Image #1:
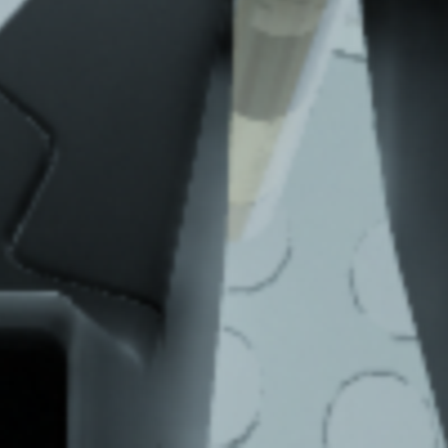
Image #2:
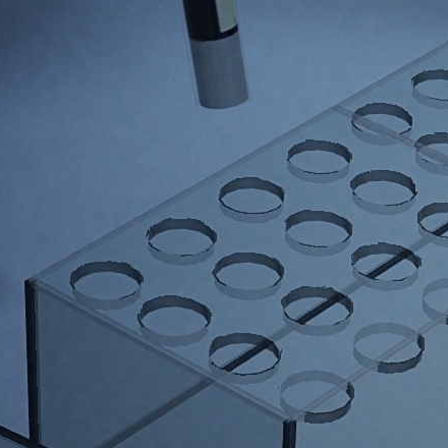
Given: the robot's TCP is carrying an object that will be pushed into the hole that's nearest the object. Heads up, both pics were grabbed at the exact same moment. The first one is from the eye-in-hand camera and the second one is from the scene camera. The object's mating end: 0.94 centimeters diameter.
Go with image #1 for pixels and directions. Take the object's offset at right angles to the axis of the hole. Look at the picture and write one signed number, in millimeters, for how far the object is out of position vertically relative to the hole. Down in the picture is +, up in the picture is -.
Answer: -4.5 mm
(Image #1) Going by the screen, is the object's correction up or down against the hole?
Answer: The correction is down on the screen.
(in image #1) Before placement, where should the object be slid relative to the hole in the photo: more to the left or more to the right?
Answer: It should be slid more to the right.
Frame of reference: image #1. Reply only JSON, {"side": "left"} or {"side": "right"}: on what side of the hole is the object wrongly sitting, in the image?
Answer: {"side": "left"}
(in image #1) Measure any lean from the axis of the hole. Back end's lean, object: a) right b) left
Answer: a
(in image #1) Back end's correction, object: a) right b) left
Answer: b
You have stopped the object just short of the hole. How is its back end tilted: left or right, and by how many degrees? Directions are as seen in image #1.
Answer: Right, 4°
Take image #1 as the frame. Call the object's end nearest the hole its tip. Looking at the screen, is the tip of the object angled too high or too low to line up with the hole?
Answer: Too low
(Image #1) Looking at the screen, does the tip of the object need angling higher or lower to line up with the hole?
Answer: Higher
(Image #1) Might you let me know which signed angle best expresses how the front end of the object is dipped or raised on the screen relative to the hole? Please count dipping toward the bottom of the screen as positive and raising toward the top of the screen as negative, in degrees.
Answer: +12°
